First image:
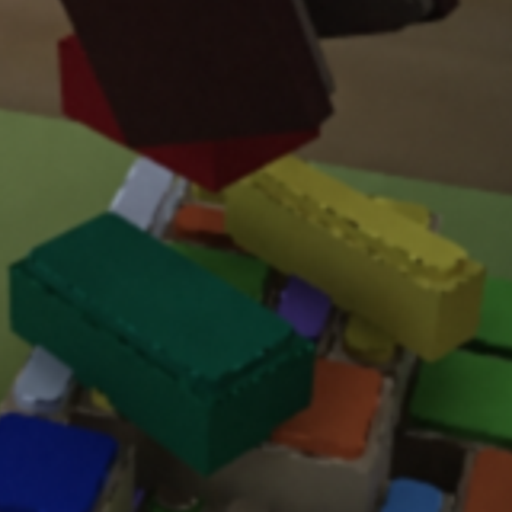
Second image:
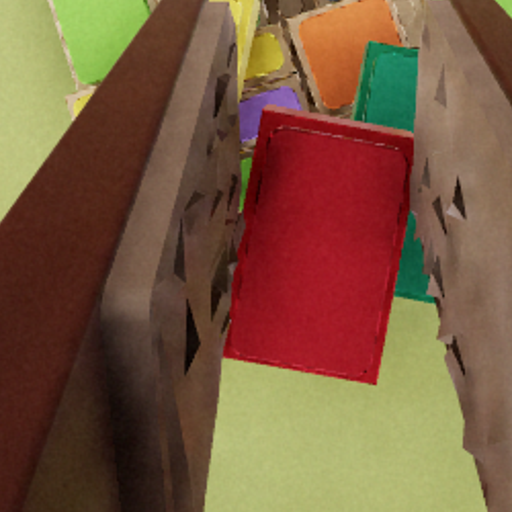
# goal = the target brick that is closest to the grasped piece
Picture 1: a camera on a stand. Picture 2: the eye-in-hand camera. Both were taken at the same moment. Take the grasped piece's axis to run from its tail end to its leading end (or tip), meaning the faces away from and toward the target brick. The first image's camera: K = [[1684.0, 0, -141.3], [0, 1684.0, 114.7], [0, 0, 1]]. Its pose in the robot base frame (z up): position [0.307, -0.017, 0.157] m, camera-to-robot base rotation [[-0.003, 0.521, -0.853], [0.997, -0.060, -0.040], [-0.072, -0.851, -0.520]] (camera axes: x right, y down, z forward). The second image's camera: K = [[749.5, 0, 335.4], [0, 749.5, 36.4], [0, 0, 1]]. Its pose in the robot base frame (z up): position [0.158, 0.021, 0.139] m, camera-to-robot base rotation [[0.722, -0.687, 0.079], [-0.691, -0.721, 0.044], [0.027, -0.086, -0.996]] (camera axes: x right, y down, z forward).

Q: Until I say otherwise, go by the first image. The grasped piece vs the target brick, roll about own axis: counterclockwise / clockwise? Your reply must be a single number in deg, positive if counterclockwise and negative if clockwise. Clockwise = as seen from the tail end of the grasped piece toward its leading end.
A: 0

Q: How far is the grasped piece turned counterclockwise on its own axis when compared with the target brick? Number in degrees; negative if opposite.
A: 0

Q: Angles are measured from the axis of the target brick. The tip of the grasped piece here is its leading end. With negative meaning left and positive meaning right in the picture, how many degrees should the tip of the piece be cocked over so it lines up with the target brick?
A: -3°

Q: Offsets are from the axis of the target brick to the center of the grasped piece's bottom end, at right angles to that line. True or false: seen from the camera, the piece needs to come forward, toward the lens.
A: True
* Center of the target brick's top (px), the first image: (156, 288)
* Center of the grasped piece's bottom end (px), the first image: (187, 125)
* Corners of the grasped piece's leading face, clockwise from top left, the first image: (62, 114), (163, 65), (319, 137), (214, 194)
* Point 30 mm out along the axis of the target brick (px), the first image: (162, 49)
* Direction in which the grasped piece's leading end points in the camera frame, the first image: [0.12, 0.86, 0.49]
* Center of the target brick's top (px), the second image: (407, 172)
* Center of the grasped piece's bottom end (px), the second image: (318, 225)
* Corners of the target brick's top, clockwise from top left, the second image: (376, 48), (481, 68), (440, 300), (332, 280)
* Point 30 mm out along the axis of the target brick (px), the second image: (449, 204)
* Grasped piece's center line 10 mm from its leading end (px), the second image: (319, 248)
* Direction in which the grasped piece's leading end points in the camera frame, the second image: [-0.04, 0.03, 1.00]
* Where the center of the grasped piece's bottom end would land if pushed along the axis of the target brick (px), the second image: (317, 207)
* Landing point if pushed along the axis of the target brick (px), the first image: (183, 226)

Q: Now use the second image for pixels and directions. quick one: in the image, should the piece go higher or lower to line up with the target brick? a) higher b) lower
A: a

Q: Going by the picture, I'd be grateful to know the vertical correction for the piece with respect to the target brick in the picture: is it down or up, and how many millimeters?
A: Up, 4 mm
